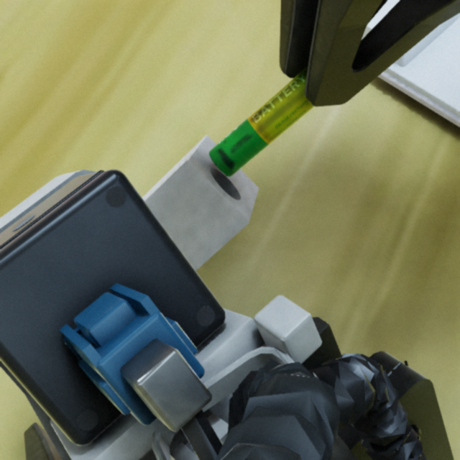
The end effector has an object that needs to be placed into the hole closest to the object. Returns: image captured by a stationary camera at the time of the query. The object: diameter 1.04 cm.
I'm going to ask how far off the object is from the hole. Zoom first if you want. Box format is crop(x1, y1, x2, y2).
crop(160, 50, 350, 240)
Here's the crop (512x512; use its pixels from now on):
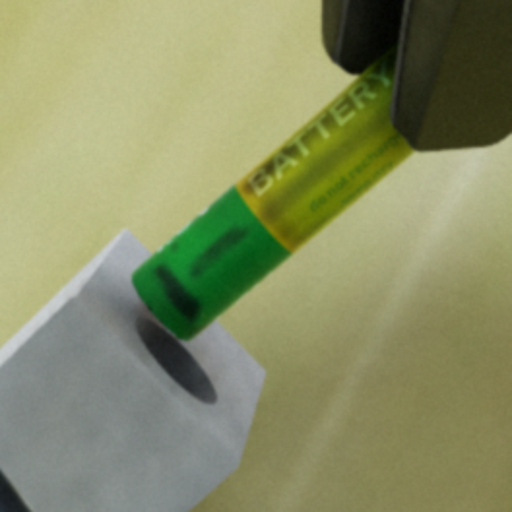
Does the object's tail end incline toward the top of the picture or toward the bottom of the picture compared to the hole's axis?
Down
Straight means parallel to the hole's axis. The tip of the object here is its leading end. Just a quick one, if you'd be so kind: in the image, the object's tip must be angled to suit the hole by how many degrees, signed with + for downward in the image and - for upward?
+3°
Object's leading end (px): [158, 309]
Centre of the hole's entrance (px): [176, 360]
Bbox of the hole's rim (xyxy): [135, 317, 217, 404]
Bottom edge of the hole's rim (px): [216, 402]
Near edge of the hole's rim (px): [165, 371]
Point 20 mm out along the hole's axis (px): [303, 242]
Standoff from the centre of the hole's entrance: 2 mm
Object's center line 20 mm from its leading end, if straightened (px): [284, 189]
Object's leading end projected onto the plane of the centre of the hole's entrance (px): [145, 321]
